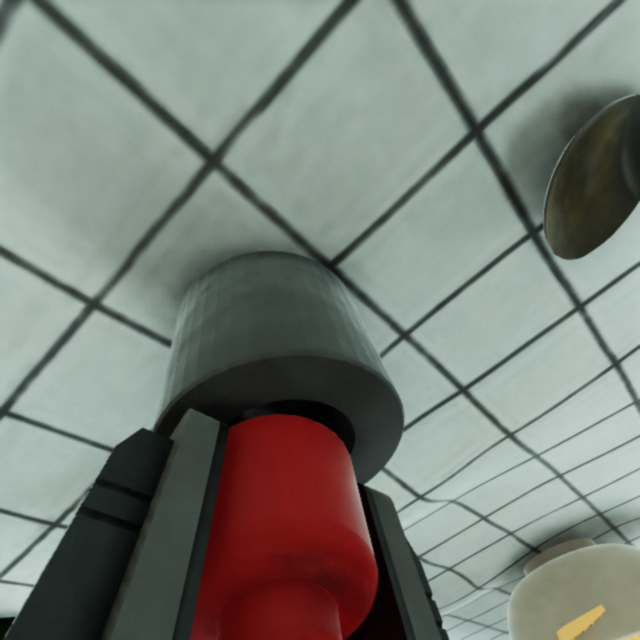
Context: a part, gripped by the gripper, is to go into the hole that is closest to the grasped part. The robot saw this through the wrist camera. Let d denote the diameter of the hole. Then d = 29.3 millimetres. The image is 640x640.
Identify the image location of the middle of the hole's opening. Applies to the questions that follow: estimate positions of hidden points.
(285, 450)
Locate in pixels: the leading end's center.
(276, 475)
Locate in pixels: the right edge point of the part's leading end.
(351, 465)
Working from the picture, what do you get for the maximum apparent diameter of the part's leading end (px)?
155 px
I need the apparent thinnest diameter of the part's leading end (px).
118 px
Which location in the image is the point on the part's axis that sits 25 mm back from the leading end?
(278, 628)
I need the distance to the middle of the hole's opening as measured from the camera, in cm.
8.1 cm
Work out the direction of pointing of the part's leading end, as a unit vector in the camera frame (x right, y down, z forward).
[-0.12, -0.37, 0.92]
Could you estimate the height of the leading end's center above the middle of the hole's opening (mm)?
6.7 mm
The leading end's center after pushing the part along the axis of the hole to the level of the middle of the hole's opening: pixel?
(273, 445)
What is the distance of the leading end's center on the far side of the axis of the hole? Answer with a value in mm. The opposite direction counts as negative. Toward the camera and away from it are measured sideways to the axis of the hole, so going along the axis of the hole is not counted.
-2.2
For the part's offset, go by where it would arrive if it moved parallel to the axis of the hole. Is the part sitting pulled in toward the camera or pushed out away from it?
Pulled in toward the camera, 2.2 mm.
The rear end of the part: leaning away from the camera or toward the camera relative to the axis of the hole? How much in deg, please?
Toward, 13°
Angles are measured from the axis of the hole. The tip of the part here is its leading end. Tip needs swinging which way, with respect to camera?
Toward the camera.
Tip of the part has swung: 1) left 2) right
2
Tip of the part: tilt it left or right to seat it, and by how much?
Left by 3°
